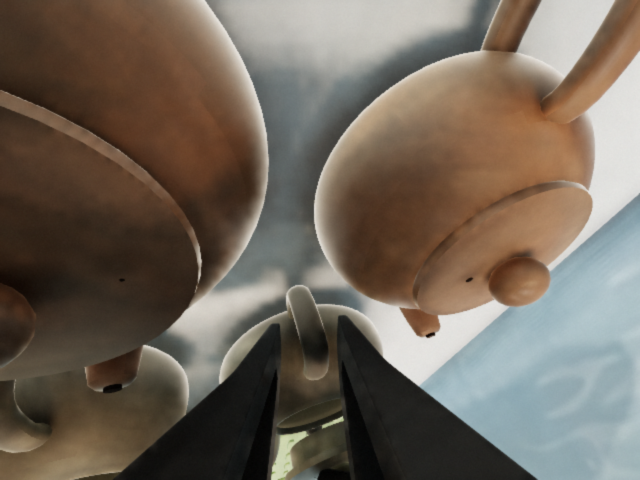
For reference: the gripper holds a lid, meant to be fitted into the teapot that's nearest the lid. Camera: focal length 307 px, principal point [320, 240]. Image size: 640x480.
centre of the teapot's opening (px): [318, 415]
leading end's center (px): [329, 435]
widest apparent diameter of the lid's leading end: 84 px
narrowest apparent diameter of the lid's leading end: 18 px
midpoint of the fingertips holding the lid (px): [349, 469]
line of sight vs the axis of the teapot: 77°
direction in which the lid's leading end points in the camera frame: [-0.32, -0.68, 0.66]
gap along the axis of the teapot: 0.0093 m
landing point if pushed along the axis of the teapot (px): [322, 413]
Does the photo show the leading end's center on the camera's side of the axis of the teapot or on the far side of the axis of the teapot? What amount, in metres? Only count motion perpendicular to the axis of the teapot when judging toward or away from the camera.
camera's side, 0.0014 m
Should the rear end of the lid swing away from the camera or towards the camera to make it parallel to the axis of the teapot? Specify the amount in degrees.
away, 1°
